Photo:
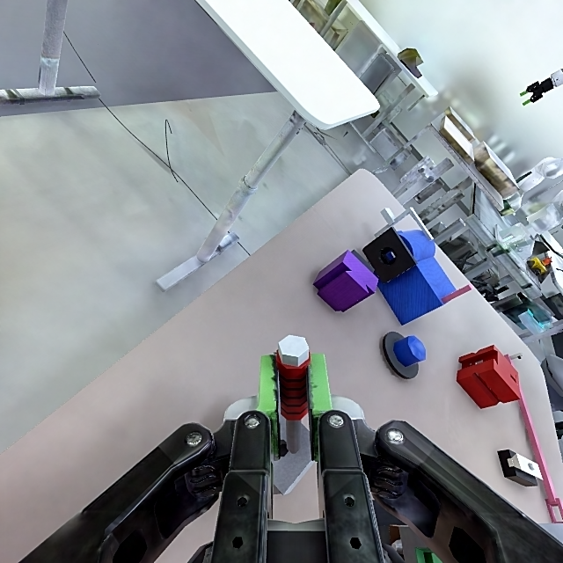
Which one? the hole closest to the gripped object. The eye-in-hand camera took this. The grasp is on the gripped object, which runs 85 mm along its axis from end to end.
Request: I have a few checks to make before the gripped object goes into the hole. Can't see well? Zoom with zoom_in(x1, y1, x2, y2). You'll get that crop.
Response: zoom_in(230, 390, 330, 490)
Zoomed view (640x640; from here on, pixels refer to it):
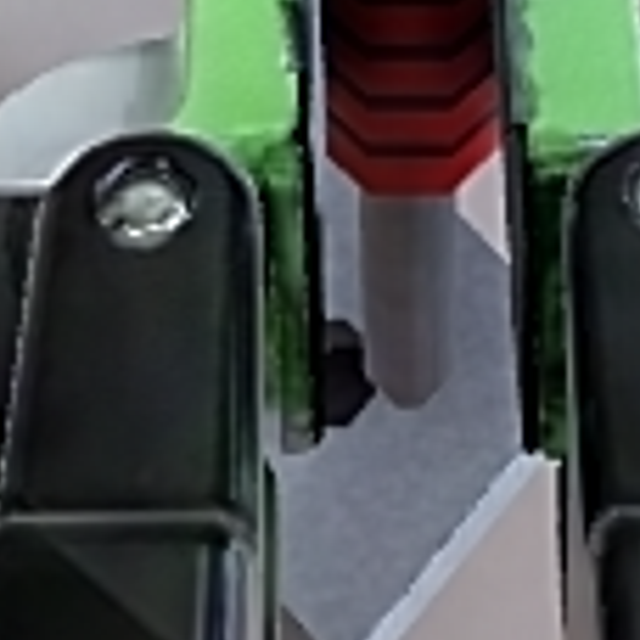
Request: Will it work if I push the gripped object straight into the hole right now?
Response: No. Swing the gripped object's back end 4° to the left and 24° toward the bottom of the picture, pivoting on its leading end. Shift the gripped object 8.2 mm to the left and 1.6 mm toward the top of the picture. Then push it straight in.
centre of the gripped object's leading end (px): (408, 383)
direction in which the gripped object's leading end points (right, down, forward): [0.02, 0.82, 0.57]
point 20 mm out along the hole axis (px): (303, 352)
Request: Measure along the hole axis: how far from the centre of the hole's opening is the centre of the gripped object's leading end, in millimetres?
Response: Can't tell exactly when looking along the axis: probably 0 to 20 mm. A look from the side would settle it.
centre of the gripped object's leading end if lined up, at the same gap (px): (317, 365)
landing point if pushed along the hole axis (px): (413, 390)
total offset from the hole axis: 8.4 mm
